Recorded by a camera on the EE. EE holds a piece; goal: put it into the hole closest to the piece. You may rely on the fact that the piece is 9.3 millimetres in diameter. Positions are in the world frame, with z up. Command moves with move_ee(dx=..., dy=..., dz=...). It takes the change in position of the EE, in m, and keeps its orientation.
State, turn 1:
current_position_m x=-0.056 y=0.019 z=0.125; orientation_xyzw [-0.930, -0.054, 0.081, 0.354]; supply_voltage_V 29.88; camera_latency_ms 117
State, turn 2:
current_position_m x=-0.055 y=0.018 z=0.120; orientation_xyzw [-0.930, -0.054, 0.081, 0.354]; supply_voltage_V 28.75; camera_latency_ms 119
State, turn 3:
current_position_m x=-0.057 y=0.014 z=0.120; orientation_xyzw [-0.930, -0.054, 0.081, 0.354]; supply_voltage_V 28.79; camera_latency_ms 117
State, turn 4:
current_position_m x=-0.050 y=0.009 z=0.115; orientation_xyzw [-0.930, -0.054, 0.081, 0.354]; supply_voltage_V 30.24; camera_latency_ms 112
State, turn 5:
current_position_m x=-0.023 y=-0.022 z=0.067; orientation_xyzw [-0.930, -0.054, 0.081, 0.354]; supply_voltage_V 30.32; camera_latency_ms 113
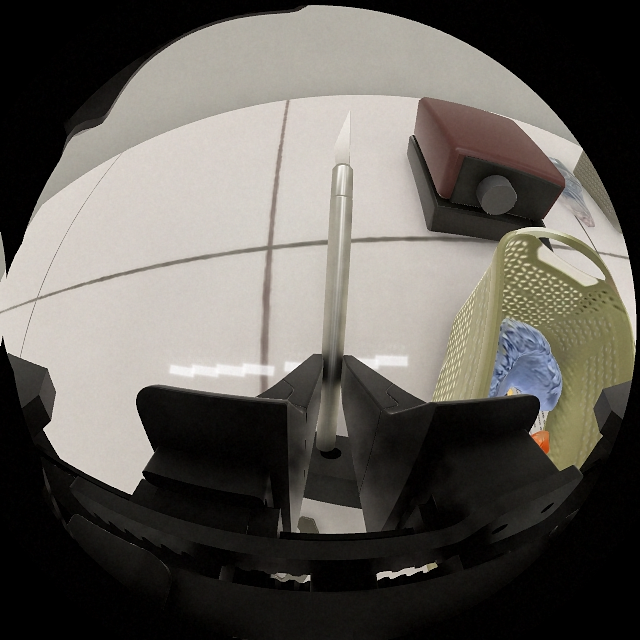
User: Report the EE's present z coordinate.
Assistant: 0.067
